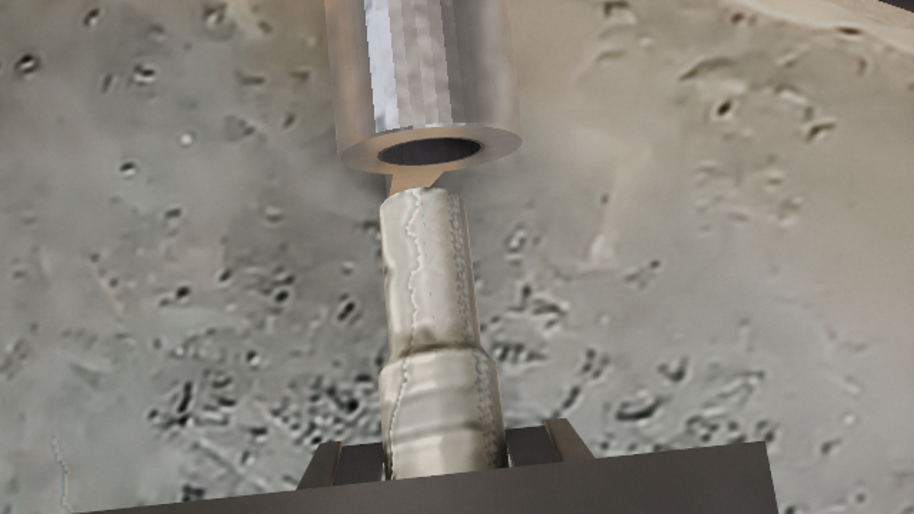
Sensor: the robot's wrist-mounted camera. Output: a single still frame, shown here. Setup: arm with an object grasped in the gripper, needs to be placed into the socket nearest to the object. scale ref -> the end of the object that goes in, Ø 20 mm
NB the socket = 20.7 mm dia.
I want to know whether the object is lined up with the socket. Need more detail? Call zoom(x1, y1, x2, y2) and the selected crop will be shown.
zoom(160, 64, 610, 514)
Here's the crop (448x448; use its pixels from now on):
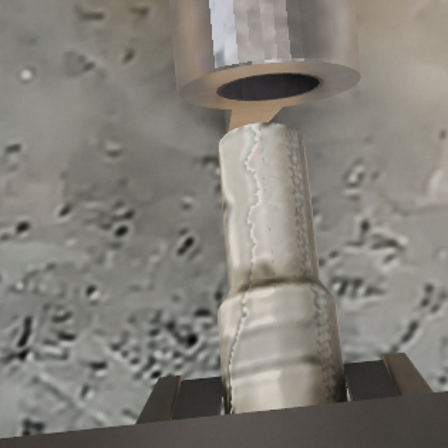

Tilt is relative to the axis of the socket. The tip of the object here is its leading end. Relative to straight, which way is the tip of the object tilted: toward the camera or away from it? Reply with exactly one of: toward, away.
away

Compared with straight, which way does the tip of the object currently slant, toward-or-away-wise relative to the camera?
Away from the camera

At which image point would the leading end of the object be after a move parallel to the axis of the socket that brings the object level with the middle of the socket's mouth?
[255, 88]

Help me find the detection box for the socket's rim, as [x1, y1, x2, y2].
[220, 73, 319, 99]

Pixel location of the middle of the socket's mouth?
[270, 87]

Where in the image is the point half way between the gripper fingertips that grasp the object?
[287, 421]

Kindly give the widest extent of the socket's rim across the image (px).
99

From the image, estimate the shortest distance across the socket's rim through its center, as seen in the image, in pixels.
24

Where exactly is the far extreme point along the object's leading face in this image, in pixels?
[263, 159]

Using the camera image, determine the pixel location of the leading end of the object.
[260, 141]

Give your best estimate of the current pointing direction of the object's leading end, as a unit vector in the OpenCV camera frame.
[-0.10, -0.91, 0.39]

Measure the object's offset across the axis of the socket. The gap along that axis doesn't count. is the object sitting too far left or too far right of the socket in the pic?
too far left

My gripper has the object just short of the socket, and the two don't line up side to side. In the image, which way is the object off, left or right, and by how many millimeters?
Left, 3.1 mm

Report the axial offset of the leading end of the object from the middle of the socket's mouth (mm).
11.3
